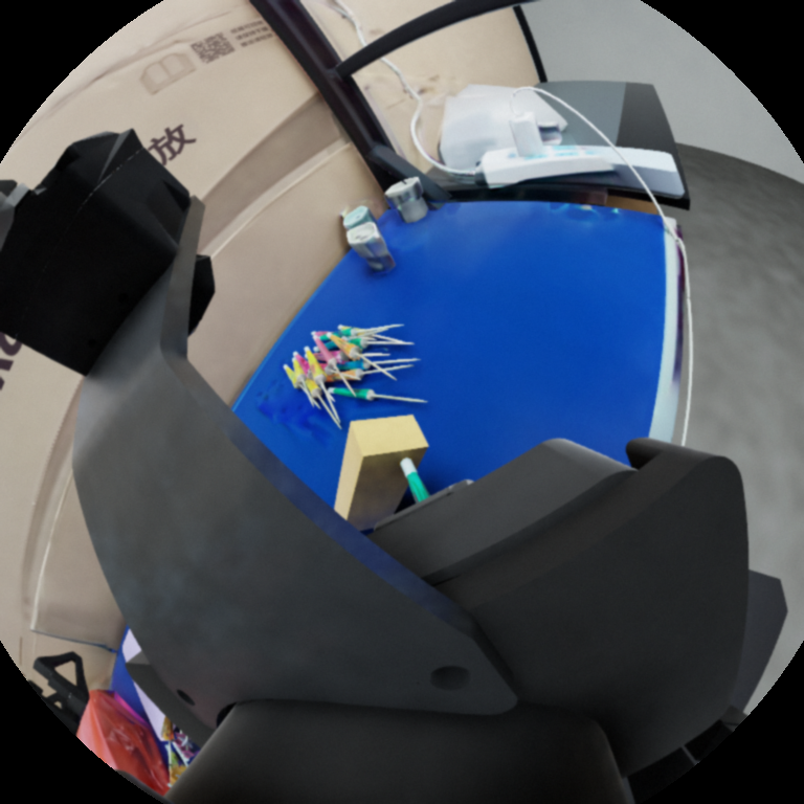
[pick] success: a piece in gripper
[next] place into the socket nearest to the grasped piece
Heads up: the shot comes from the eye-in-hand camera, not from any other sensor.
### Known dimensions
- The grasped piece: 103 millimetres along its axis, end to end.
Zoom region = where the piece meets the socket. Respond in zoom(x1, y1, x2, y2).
zoom(340, 420, 450, 530)
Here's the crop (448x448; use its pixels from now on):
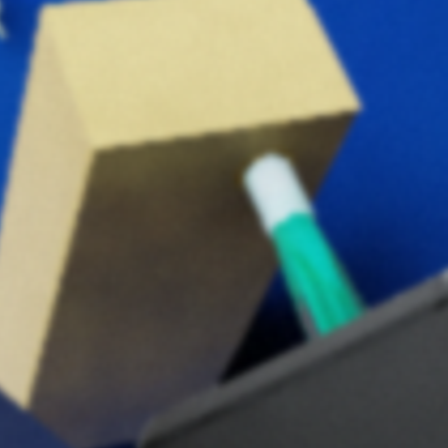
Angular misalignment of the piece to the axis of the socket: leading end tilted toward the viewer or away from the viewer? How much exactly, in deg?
3° toward
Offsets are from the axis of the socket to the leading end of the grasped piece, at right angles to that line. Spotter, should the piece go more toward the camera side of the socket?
No
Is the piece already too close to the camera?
Yes
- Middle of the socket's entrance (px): (264, 170)
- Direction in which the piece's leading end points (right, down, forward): [-0.37, -0.73, 0.58]
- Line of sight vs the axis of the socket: 61°
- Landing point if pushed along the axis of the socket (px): (257, 150)
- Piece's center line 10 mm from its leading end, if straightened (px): (296, 238)
